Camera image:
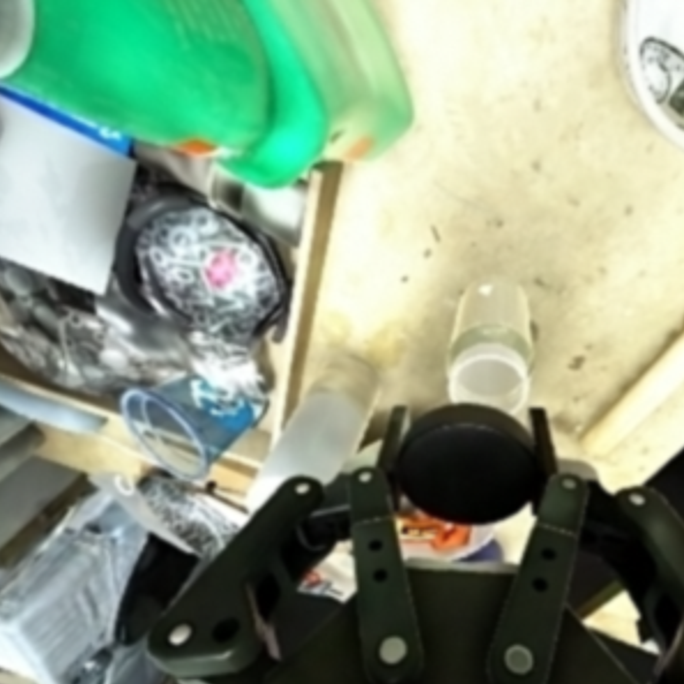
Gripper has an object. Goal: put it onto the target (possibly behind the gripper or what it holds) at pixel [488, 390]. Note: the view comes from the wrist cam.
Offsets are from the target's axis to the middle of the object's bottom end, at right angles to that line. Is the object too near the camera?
Yes

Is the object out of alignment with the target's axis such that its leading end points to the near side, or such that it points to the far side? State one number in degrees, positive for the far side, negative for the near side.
1
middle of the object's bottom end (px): [467, 458]
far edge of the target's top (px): [485, 421]
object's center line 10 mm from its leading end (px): [466, 477]
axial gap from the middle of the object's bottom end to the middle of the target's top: 67.8 mm
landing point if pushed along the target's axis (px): [477, 365]
